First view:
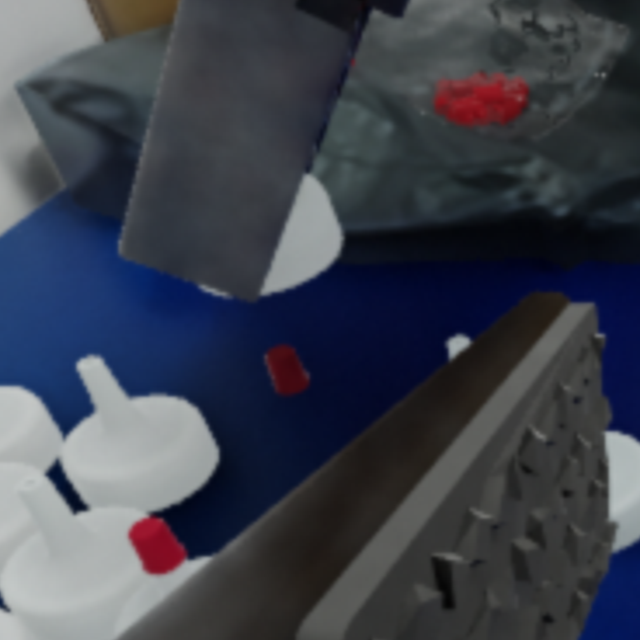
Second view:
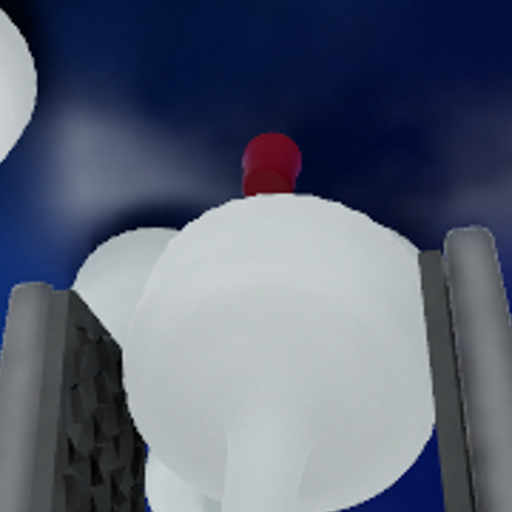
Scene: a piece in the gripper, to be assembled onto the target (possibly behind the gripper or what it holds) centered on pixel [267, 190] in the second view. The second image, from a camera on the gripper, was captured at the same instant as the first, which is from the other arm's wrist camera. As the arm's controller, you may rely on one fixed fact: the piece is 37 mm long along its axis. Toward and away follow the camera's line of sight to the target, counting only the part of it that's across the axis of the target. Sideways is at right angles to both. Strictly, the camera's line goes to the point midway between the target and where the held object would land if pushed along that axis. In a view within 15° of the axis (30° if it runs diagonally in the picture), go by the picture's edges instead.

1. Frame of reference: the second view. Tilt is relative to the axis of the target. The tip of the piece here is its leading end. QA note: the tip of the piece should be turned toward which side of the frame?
Left
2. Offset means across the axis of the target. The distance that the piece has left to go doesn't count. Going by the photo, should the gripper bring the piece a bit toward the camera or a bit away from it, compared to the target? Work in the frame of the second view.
A bit toward the camera, 3.8 mm.
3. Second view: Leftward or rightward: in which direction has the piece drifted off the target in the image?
Rightward
